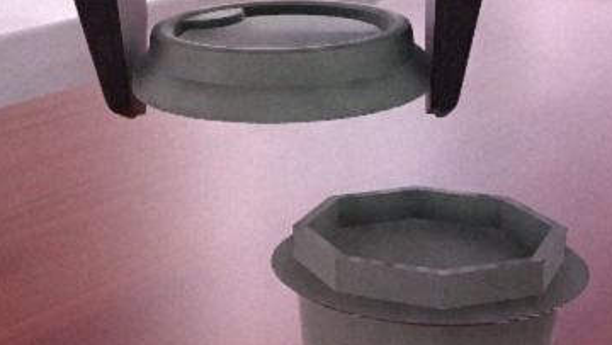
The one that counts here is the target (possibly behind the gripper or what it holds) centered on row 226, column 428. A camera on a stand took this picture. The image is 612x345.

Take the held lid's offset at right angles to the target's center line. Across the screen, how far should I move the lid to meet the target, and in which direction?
17 mm to the right
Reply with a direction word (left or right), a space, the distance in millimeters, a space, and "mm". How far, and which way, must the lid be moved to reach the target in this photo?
right 17 mm
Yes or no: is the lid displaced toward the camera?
No
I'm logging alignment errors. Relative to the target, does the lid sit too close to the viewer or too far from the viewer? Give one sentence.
It sits too far from the viewer.
